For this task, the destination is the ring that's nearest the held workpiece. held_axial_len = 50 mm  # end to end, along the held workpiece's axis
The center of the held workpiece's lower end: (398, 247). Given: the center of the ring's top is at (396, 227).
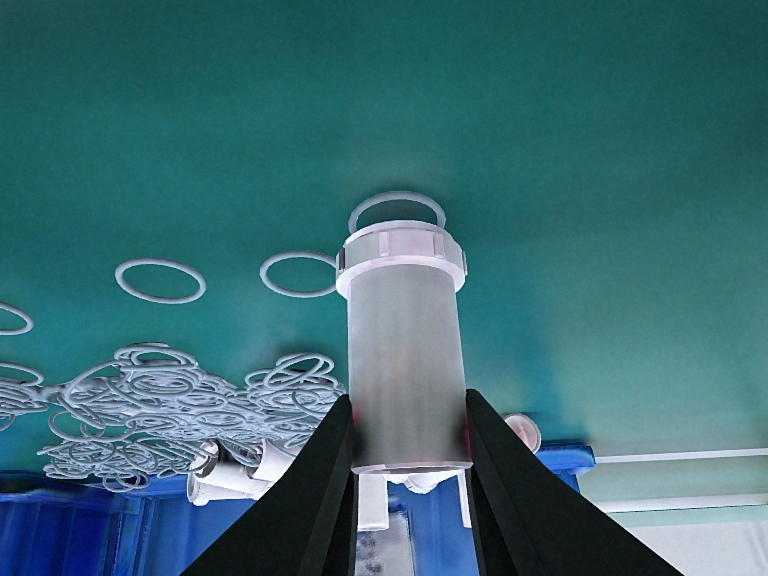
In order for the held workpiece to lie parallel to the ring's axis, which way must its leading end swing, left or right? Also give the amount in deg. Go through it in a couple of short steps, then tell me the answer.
Leading end at (398, 247)
50 mm back along its center line: (411, 468)
If it were straight, that would be at (413, 464)
The difference has a component of 2.2 px left
At about 5.13 px/mm, that's 2.2 / 5.13 = 0.4 mm
Its rear end leans asin(0.4 / 50) = 0° that way
=> 0°
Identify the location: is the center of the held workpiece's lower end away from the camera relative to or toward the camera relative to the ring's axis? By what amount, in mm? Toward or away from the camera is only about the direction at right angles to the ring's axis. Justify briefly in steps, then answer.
Leading end at (398, 247), ring at (396, 227)
Gap along the axis ≈ 7.1 mm
Pushed straight on, it lands at (396, 223)
Its miss has a component of 4.1 px toward the camera
Scale that way ≈ 2.45 px/mm
Offset = 4.1 / 2.45 = 1.7 mm
=> 1.7 mm toward
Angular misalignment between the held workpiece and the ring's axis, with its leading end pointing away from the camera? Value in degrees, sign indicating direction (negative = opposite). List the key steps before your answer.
If it were straight, the held workpiece would be seen about 55° from end-on
It's seen about 62° from end-on
Its rear end leans 62 - 55 = 7° away from the camera, so its leading end points toward the camera
=> -7
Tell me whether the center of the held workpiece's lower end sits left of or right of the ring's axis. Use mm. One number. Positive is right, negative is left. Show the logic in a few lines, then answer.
Leading end at (398, 247), ring at (396, 227)
Gap along the axis ≈ 7.1 mm
Pushed straight on, it lands at (396, 223)
Its miss has a component of 0.2 px left
Scale that way ≈ 4.04 px/mm
Offset = 0.2 / 4.04 = 0.0 mm
=> 0.0
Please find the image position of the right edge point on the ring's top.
(446, 223)
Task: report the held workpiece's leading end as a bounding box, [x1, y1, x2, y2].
[342, 218, 453, 270]
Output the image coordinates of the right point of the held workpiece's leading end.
(454, 243)
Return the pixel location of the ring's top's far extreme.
(398, 254)
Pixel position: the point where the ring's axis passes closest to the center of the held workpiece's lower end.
(398, 250)
